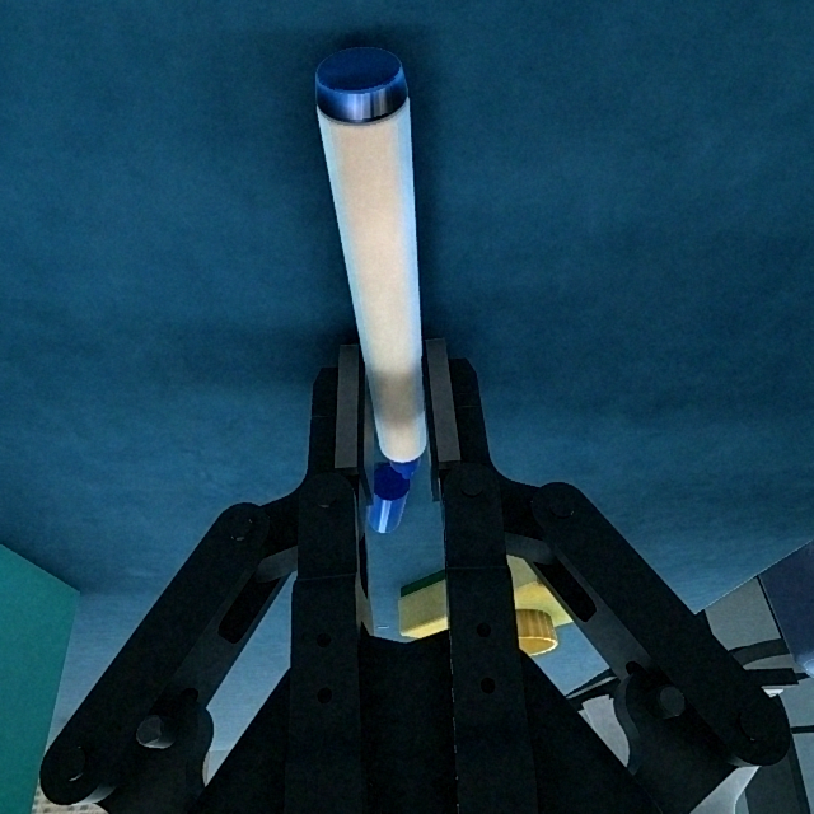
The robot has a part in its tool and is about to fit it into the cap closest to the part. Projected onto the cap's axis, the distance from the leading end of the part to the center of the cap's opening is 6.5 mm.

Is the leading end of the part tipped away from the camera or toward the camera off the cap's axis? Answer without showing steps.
Away
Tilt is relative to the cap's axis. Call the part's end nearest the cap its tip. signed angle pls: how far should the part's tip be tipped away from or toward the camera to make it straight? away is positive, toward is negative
-3°
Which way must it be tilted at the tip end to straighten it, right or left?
left
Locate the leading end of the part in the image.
(406, 474)
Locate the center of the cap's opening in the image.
(390, 482)
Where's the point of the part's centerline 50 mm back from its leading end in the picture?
(397, 391)
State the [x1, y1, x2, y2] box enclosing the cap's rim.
[371, 466, 408, 499]
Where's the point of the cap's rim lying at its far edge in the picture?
(393, 466)
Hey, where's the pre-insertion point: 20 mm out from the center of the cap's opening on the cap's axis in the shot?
(394, 454)
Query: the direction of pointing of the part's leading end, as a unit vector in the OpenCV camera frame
[0.05, 0.55, 0.83]
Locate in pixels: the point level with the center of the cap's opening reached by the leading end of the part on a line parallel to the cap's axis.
(405, 482)
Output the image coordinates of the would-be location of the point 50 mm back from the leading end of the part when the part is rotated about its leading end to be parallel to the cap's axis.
(425, 387)
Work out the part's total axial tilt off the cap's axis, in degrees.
9°
